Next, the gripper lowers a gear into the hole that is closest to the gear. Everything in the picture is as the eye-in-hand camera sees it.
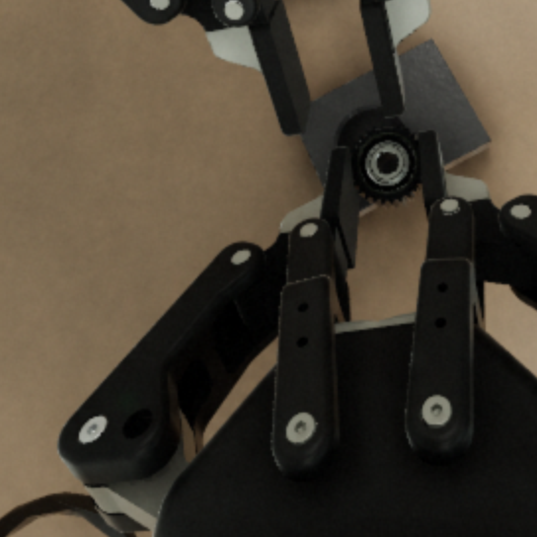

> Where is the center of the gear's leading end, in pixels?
(392, 169)
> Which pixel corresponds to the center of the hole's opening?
(370, 142)
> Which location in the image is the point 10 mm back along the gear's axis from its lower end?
(387, 163)
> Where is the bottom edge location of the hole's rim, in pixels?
(370, 180)
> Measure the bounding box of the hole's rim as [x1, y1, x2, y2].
[333, 105, 408, 180]
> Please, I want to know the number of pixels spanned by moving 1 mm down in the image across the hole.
2.5
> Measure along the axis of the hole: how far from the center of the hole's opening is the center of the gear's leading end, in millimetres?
Unclear when looking along the axis: roughly 7 to 31 mm. A side view would settle it.
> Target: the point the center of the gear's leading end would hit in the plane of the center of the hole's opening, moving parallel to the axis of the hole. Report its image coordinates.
(395, 173)
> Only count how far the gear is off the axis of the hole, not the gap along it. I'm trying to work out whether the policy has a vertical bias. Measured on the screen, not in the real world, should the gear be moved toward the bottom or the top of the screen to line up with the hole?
Top
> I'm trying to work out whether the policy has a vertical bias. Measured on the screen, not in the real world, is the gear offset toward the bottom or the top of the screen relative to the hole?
Bottom
